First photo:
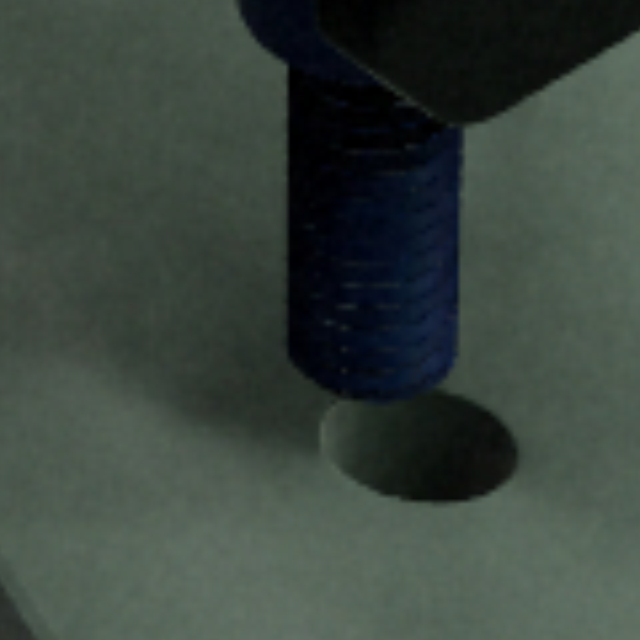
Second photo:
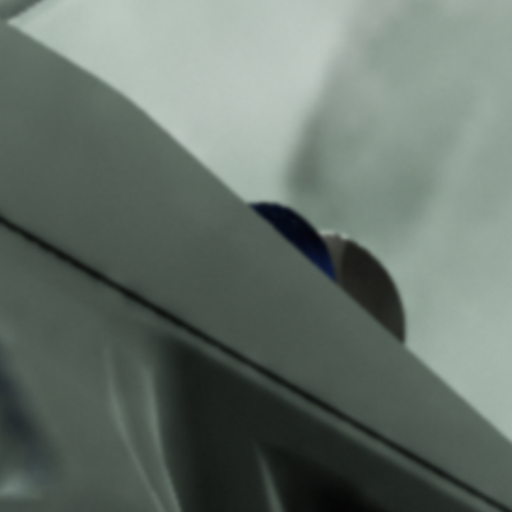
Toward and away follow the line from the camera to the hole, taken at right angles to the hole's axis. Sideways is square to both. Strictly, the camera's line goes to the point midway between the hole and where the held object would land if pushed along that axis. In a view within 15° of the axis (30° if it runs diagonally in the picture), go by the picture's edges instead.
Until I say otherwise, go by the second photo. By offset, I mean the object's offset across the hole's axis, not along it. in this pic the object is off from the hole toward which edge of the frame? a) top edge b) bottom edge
a

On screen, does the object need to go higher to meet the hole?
No

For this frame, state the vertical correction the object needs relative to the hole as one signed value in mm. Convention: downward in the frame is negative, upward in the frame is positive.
-3 mm

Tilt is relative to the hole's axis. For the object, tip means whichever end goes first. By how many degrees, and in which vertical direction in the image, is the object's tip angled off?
8° down
